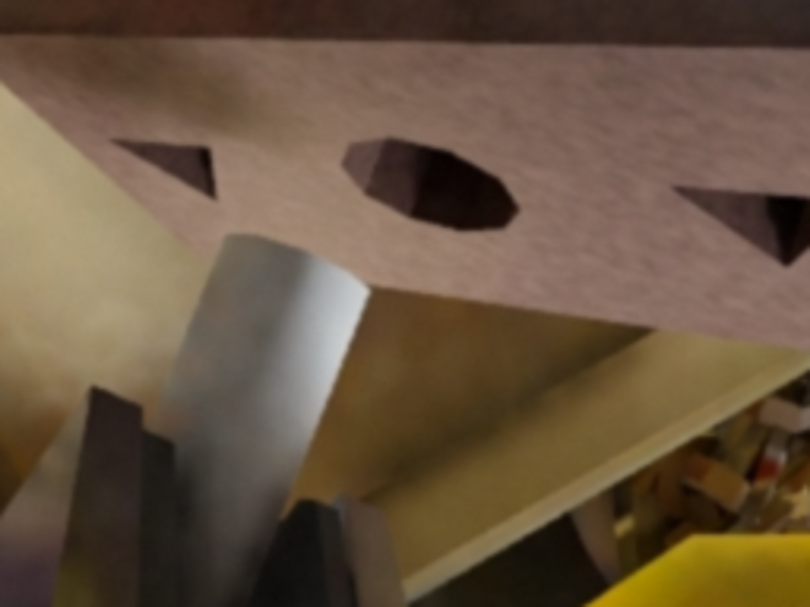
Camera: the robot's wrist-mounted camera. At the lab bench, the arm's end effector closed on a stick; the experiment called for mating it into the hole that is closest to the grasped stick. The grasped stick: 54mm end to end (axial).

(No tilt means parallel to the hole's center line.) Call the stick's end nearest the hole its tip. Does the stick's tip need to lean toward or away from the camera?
It needs to lean away from the camera.

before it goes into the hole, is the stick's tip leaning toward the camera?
yes

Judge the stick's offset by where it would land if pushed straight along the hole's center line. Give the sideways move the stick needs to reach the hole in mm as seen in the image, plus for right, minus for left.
+8 mm

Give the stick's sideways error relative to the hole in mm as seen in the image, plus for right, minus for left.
-8 mm

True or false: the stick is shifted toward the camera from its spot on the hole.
True

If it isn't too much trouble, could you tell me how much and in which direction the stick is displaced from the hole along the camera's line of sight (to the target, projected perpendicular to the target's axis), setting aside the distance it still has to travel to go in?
1 mm toward the camera

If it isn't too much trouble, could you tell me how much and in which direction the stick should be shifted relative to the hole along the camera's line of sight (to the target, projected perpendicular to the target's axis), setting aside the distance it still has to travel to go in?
1 mm away from the camera
